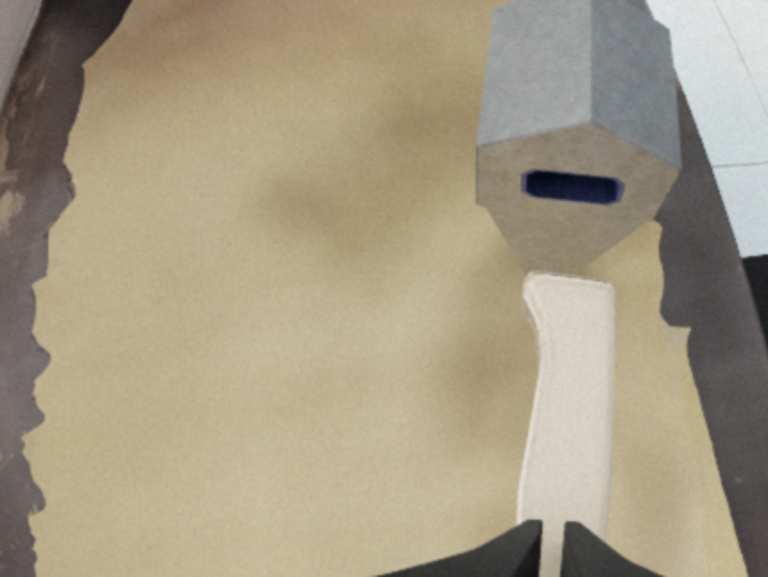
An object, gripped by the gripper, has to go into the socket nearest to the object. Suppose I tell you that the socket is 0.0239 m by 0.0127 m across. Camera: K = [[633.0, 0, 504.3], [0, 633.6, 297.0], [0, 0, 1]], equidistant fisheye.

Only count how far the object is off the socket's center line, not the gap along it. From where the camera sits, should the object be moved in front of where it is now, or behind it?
behind

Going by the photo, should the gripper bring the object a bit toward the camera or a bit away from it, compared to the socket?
A bit away from the camera, 3.3 mm.

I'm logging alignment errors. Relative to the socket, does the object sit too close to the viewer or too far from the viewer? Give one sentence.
It sits too close to the viewer.

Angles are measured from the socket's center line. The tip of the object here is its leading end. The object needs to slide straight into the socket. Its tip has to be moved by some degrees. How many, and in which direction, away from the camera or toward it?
7 degrees, toward the camera.

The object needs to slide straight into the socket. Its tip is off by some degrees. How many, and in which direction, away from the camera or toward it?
7 degrees, away from the camera.

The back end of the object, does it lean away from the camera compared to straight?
No

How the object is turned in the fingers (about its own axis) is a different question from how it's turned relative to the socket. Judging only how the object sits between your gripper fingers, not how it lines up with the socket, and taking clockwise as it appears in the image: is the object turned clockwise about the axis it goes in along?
Yes

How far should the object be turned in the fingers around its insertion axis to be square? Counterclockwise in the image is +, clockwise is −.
10°

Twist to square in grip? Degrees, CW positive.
-10°
